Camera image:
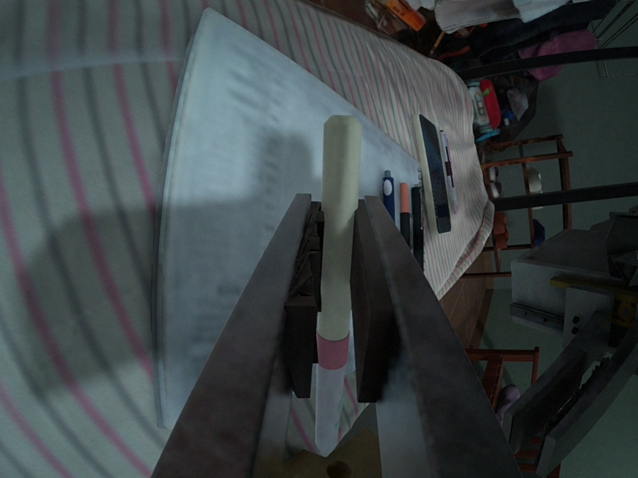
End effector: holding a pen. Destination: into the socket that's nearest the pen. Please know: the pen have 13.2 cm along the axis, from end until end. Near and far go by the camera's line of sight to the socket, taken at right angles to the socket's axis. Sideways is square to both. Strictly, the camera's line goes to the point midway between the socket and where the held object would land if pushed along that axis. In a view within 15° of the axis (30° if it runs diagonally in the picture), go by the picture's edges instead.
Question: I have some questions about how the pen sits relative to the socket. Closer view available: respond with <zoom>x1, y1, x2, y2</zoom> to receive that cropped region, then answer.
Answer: <zoom>270, 378, 370, 478</zoom>
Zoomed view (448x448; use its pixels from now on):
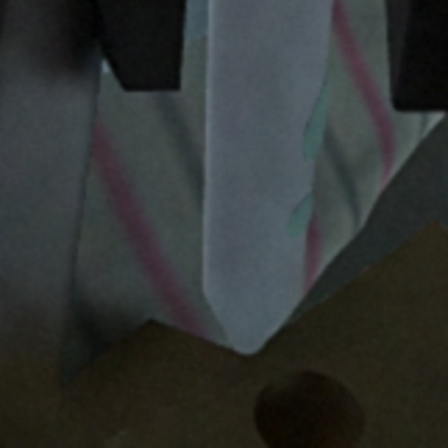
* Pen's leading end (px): (247, 341)
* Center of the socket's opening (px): (310, 417)
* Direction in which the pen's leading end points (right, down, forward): [-0.02, 0.92, 0.40]
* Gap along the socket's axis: 7.5 mm
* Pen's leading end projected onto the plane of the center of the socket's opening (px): (233, 371)
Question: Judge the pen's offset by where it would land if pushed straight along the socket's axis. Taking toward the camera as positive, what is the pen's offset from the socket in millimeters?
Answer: -1.3 mm
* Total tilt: 9 degrees
